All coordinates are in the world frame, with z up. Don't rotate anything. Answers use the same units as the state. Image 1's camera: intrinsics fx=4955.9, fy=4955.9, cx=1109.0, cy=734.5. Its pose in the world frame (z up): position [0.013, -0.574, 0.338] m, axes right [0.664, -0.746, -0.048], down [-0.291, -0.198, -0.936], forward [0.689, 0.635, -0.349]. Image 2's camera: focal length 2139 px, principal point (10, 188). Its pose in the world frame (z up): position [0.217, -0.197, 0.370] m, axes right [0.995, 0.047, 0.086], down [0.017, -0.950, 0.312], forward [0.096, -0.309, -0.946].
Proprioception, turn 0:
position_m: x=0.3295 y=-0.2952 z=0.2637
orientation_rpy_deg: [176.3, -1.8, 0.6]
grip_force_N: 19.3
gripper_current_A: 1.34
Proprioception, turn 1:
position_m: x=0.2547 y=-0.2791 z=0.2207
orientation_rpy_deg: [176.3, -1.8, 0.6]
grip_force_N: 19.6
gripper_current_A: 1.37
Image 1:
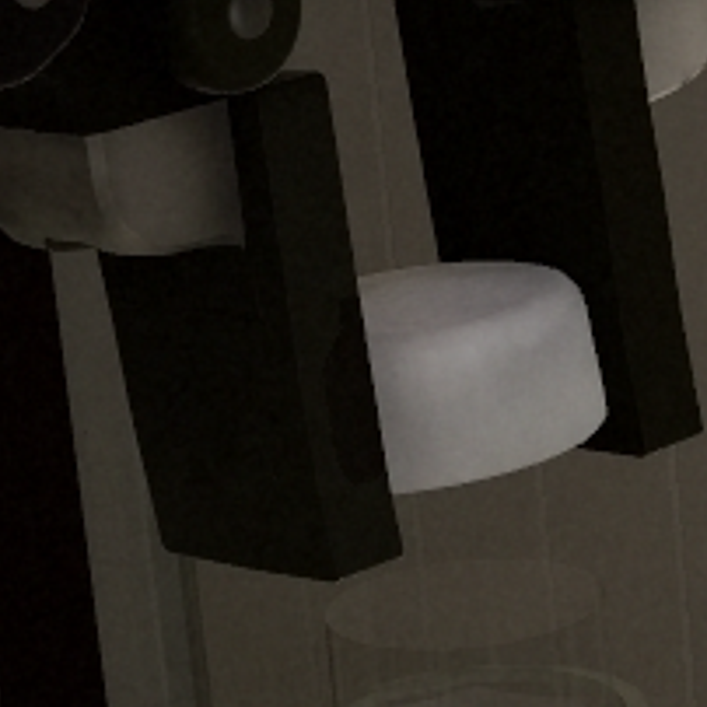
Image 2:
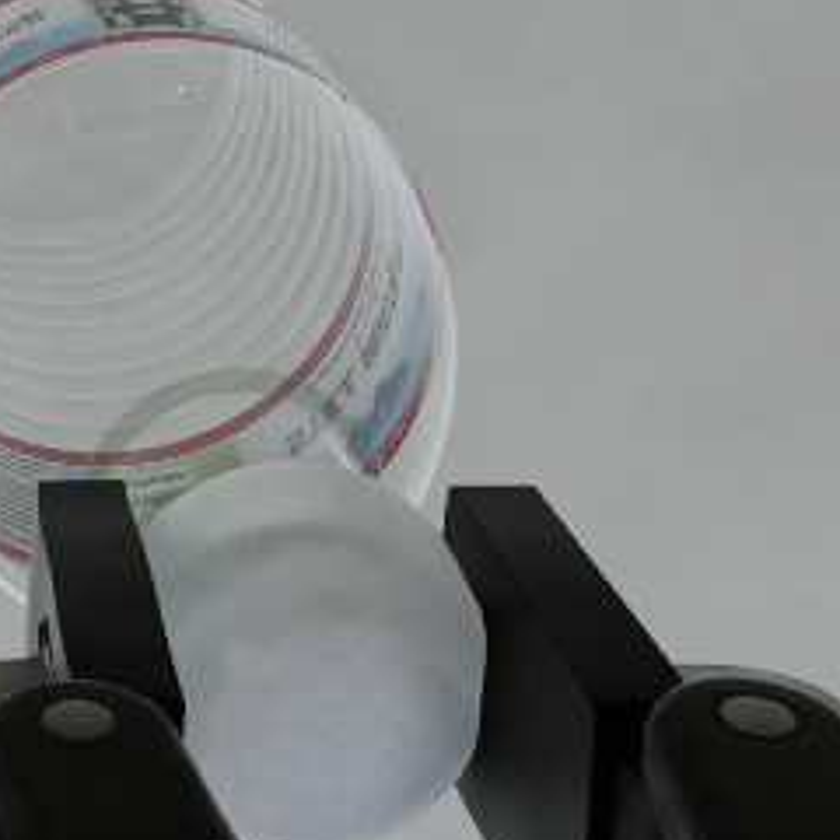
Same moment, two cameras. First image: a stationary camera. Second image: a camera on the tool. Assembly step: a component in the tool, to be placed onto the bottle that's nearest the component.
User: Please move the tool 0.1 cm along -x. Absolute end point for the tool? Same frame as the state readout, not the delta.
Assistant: x=0.2537 y=-0.2791 z=0.2207

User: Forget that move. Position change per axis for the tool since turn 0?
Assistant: x=-0.0748 y=0.0161 z=-0.0430

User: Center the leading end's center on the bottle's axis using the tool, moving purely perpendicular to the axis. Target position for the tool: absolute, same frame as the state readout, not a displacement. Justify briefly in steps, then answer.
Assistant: Now at x=0.2547 y=-0.2791 z=0.2207
Move by x=0.0004 y=-0.0020 z=0.0000
x: 0.2547 + 0.0004 = 0.2551
y: -0.2791 - 0.0020 = -0.2811
z: 0.2207 + 0.0000 = 0.2207
So: x=0.2551 y=-0.2811 z=0.2207
